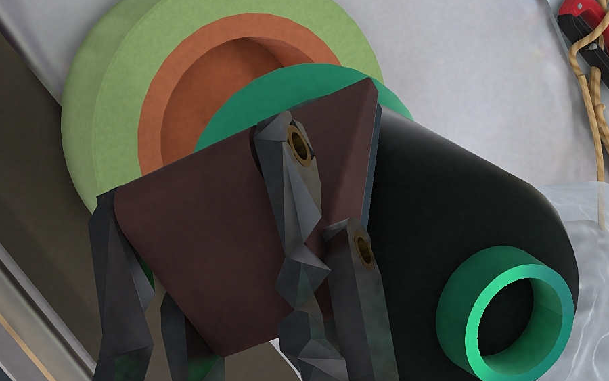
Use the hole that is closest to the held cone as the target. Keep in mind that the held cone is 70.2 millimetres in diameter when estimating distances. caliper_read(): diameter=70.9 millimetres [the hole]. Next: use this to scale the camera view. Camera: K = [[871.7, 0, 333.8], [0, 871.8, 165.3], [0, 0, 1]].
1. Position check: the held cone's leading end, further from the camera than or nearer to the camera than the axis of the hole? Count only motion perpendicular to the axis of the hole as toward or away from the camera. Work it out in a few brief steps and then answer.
Leading end at (310, 194), hole at (254, 136)
Gap along the axis ≈ 80.0 mm
Pushed straight in, it lands at (199, 149)
Its miss has a component of 47.6 px nearer to the camera
Scale that way ≈ 2.6 px/mm
Offset = 47.6 / 2.6 = 18.3 mm
Final answer: nearer
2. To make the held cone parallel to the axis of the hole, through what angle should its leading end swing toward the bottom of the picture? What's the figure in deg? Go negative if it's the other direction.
4
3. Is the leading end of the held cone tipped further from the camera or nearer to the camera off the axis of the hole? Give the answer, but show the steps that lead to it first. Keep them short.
Leading end at (310, 194)
50 mm back along its center line: (394, 248)
If it were straight, that would be at (419, 238)
The difference has a component of 18.4 px nearer to the camera
At about 3.63 px/mm, that's 18.4 / 3.63 = 5.1 mm
Its tail end leans asin(5.1 / 50) = 6° that way, so its leading end points further from the camera
Final answer: further
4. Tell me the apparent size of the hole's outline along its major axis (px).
199 px
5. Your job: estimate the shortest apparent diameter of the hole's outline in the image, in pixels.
176 px
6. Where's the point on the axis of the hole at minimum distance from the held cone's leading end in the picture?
(376, 176)
